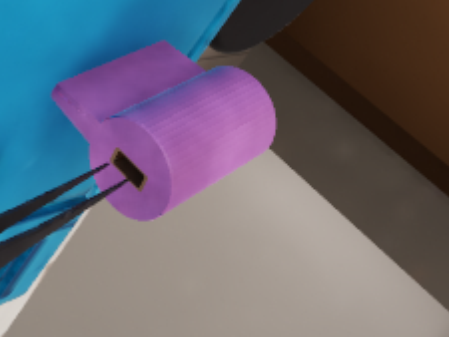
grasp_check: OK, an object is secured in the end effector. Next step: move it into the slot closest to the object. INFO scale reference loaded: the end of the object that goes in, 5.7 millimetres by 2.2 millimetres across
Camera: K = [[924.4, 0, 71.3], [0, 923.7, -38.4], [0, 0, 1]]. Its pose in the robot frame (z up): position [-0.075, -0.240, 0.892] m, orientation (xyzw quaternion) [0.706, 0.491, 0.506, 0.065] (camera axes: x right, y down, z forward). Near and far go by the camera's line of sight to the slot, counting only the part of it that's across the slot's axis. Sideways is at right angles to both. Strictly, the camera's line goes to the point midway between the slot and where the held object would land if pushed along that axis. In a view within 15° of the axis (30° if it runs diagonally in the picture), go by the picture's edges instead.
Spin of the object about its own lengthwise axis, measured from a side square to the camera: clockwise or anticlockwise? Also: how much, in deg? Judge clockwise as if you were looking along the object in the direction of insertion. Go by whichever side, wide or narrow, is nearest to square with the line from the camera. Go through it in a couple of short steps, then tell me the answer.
Across its leading end, its midline runs from [106, 163] to [129, 180]
Square to the camera, that would run from [110, 158] to [125, 185]
So it's rolled about 30° anticlockwise
So: 30 degrees anticlockwise
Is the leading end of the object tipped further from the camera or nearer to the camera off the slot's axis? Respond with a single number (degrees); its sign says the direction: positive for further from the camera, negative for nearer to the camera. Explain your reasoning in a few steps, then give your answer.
Leading end at [117, 172]
20 mm back along its center line: [45, 214]
If it were straight, that would be at [37, 215]
The difference has a component of 7.1 px nearer to the camera
At about 3.73 px/mm, that's 7.1 / 3.73 = 1.9 mm
Its back end leans asin(1.9 / 20) = 5° that way, so its leading end points further from the camera
So: +5
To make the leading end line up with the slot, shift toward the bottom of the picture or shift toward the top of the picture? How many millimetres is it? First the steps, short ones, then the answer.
Leading end at [117, 172], slot at [128, 169]
Gap along the axis ≈ 3.1 mm
Pushed straight in, it lands at [129, 166]
Its miss has a component of 2.8 px toward the top of the picture
Scale that way ≈ 5.66 px/mm
Offset = 2.8 / 5.66 = 0.5 mm
So: 0.5 mm down
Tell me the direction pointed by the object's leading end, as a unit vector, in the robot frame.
[0.49, 0.87, -0.06]
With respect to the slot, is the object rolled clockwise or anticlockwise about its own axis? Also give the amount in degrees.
6 degrees anticlockwise
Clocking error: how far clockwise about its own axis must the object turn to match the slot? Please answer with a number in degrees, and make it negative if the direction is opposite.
+6
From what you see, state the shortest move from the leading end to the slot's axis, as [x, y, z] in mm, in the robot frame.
[0.6, -0.3, 0.2]
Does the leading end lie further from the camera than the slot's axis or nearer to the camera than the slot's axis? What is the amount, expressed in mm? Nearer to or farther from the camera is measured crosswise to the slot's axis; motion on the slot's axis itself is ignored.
0.5 mm nearer
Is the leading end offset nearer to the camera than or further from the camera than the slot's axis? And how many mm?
0.5 mm nearer
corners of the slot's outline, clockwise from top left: [118, 150], [145, 176], [138, 188], [112, 162]
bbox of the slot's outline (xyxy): [112, 150, 145, 188]
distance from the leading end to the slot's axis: 0.7 mm
